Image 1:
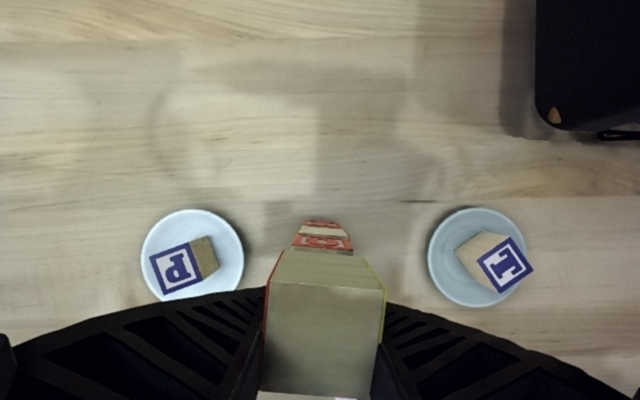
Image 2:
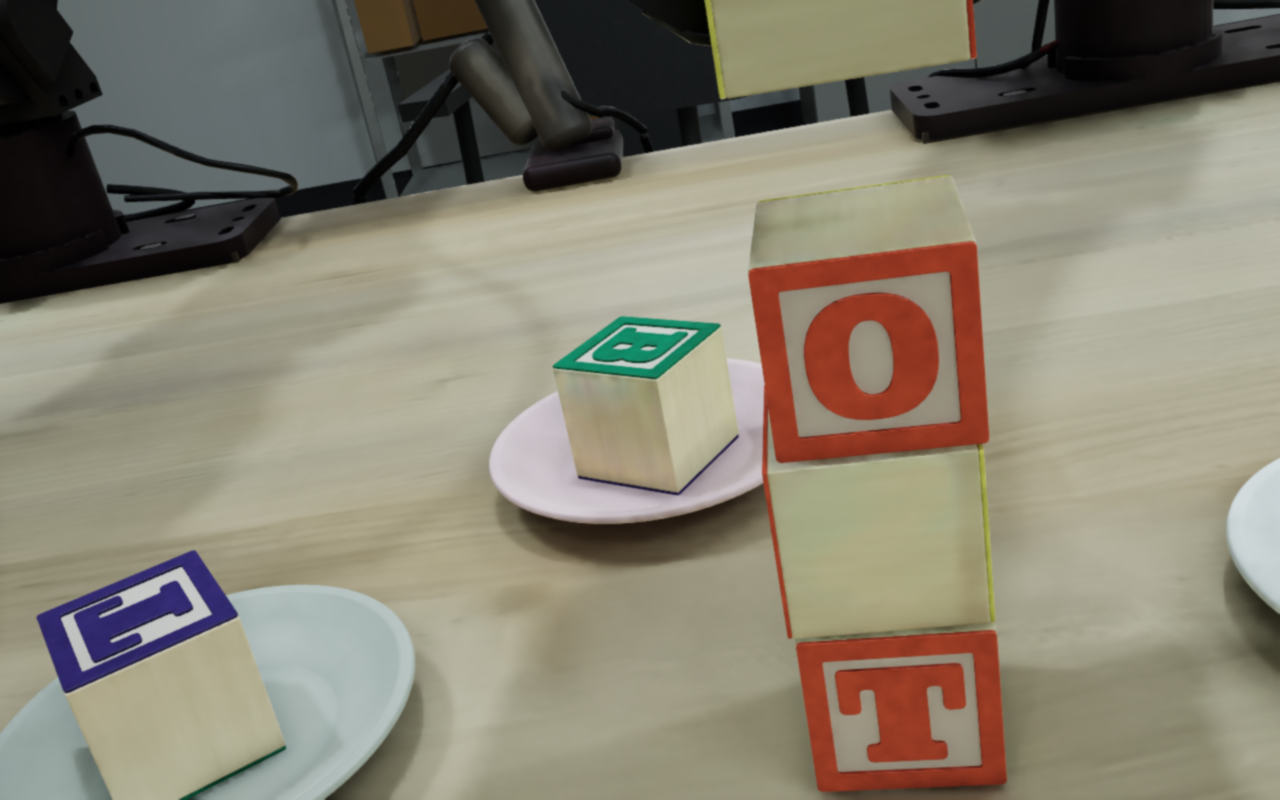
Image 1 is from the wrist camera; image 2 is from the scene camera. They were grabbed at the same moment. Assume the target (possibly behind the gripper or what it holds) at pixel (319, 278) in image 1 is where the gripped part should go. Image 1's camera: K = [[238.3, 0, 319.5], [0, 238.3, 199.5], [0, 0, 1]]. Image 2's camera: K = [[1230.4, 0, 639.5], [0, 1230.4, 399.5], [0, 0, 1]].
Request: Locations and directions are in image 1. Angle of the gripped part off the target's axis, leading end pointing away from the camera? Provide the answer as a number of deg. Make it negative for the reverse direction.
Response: -2.7
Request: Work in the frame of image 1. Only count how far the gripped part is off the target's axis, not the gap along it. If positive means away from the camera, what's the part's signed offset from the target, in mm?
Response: -3 mm
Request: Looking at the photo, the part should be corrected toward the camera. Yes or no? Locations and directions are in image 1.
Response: No
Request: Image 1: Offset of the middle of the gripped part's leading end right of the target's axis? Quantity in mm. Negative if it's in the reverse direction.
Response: 0
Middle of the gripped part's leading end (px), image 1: (319, 291)
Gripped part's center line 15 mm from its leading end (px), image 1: (320, 312)
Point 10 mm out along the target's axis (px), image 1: (320, 287)
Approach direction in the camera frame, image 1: [-0.01, -0.01, 1.00]
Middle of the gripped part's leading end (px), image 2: (844, 61)
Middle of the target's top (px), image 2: (856, 219)
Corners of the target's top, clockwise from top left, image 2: (755, 200), (953, 173), (978, 241), (746, 271)
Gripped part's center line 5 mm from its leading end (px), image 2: (839, 21)
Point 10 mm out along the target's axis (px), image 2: (848, 148)
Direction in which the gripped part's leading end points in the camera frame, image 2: [0.18, 0.91, 0.38]
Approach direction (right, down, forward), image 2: [0.18, 0.89, 0.42]
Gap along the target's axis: 22 mm
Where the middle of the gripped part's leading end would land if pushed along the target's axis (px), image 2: (861, 225)
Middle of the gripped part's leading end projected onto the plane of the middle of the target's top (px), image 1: (319, 272)
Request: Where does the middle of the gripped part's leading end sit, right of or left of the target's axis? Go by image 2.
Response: Right
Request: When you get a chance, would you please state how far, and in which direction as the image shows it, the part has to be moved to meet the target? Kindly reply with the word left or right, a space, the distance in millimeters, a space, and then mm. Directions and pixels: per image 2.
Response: left 1 mm
